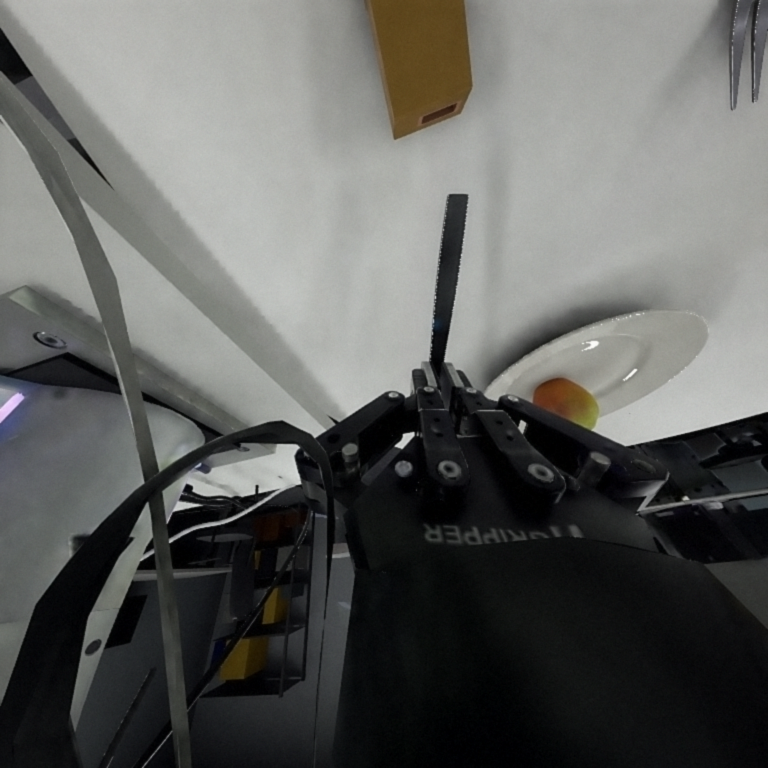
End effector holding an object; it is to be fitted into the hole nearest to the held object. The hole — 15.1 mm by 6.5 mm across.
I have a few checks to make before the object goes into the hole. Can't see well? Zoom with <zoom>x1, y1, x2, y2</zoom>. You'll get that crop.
<zoom>290, 30, 570, 310</zoom>
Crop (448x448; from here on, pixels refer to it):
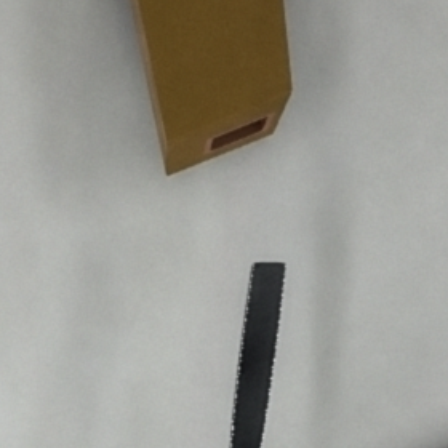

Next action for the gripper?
Tilt the object's rear end 18° right, pivoting on its leading end. Shift the object 3.4 mm left. Then guide it straight in.

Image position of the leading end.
(268, 263)

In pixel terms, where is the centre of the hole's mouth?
(237, 134)

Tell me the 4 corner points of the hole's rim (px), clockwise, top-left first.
(212, 138), (268, 116), (262, 130), (209, 151)

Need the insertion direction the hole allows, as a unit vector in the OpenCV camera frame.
[-0.28, -0.87, -0.40]

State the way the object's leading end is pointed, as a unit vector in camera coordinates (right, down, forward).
[0.01, -0.88, -0.48]

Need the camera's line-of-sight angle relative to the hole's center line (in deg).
70°

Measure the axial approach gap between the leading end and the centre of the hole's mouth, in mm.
31.2 mm

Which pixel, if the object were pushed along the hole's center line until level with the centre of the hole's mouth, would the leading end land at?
(250, 127)
